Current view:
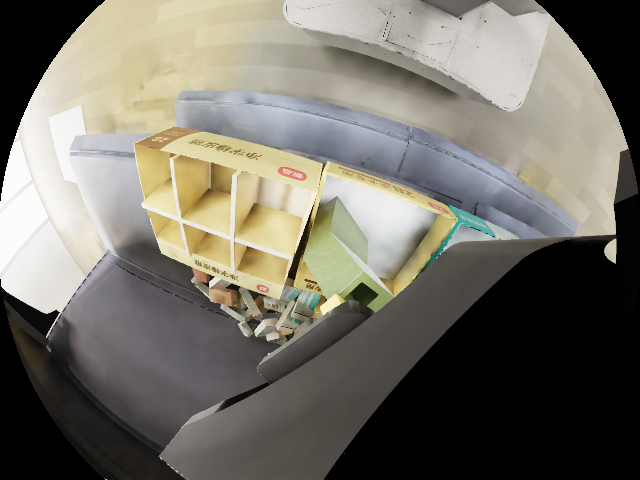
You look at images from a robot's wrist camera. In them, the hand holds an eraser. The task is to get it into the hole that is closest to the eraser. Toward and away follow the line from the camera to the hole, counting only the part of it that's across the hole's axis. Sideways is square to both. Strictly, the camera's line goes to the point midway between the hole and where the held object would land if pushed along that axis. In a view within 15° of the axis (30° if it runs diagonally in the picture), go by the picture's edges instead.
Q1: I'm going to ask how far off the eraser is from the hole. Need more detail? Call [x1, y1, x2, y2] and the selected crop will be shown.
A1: [260, 230, 400, 370]
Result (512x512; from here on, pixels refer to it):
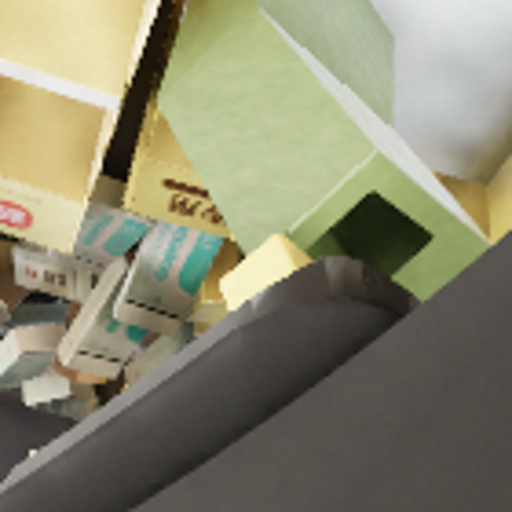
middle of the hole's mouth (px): (373, 245)
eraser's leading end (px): (291, 290)
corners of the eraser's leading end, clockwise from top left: (215, 280), (277, 228), (360, 298), (303, 344)
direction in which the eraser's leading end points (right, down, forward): [-0.25, -0.37, 0.89]
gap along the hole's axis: 3.2 mm
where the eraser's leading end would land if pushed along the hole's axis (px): (283, 277)
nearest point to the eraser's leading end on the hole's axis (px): (381, 256)
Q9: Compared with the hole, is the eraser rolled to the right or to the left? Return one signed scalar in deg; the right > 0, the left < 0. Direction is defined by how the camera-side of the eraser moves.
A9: 3
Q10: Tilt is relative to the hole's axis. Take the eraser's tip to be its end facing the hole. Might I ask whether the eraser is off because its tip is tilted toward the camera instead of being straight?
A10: No
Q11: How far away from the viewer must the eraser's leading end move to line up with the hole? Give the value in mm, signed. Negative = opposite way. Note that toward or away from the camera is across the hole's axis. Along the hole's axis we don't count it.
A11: 8.5
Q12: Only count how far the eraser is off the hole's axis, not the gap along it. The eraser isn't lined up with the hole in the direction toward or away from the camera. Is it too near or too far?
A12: Too near
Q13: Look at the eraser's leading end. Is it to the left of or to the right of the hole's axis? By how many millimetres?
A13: left, 17.0 mm
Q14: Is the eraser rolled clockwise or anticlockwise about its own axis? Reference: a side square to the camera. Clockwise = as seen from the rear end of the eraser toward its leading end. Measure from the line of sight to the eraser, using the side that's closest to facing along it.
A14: anticlockwise
